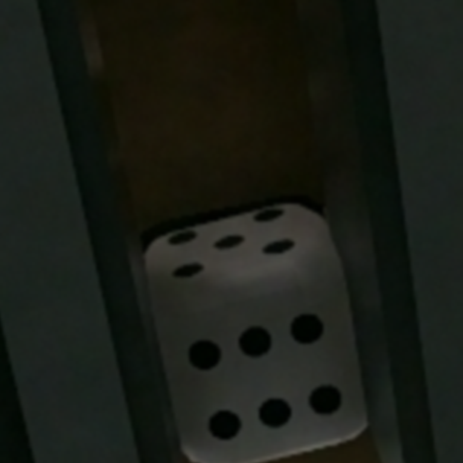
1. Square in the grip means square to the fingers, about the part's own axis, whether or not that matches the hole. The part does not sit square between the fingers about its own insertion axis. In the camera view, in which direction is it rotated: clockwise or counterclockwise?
Counterclockwise
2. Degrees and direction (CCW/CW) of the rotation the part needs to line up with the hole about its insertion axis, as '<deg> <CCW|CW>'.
4 CW
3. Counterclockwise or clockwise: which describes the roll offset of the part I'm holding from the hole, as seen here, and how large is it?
Counterclockwise, 4°.
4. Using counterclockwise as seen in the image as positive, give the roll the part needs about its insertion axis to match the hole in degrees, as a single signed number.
-4
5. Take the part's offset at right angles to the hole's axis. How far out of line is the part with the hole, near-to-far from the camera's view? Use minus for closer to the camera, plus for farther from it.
-4.9 mm
